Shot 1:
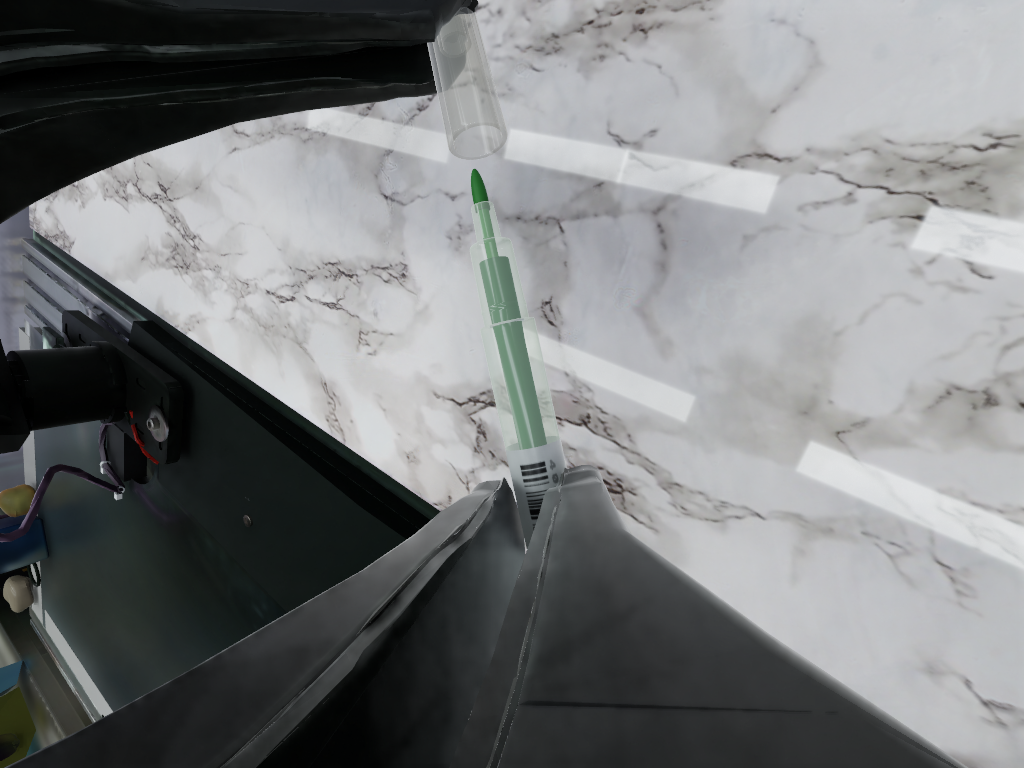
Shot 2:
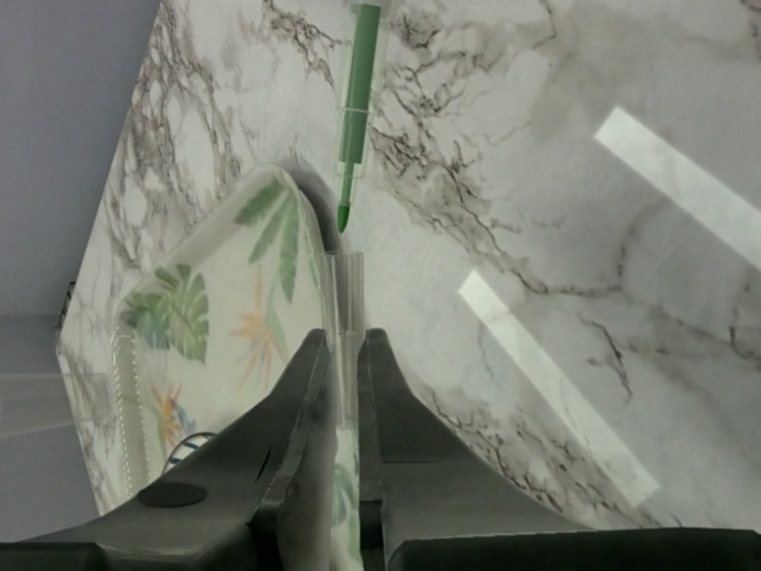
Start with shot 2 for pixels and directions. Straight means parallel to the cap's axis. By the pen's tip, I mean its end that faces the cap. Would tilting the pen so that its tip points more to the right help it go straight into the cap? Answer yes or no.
yes
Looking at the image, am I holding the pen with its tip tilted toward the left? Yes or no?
Yes
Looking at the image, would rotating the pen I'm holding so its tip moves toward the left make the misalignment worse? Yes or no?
Yes
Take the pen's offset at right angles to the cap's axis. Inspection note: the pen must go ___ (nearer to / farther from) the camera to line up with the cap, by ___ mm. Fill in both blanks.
Farther from, 2 mm
